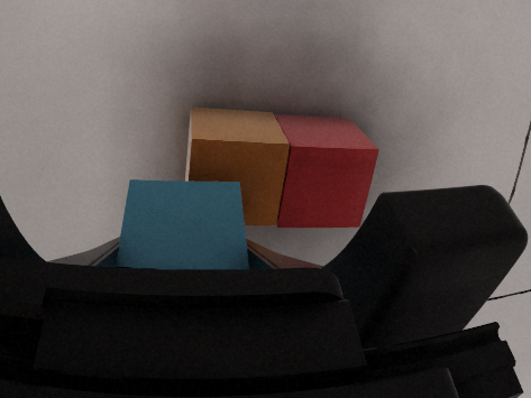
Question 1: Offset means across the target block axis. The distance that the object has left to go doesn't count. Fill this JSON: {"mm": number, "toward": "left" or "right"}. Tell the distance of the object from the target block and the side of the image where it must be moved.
{"mm": 22, "toward": "right"}

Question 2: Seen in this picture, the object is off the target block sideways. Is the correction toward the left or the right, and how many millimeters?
Toward the right, 22 mm

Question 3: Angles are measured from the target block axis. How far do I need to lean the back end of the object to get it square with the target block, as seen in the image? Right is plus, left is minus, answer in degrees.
2.5°

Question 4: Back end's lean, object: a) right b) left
b

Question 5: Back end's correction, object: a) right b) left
a

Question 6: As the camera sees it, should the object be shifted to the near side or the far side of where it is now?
the near side

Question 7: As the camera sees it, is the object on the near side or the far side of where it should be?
the far side

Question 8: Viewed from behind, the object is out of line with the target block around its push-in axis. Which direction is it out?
Counterclockwise

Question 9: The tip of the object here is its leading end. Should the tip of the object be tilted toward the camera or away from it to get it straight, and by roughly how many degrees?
Away from the camera, 14.1°
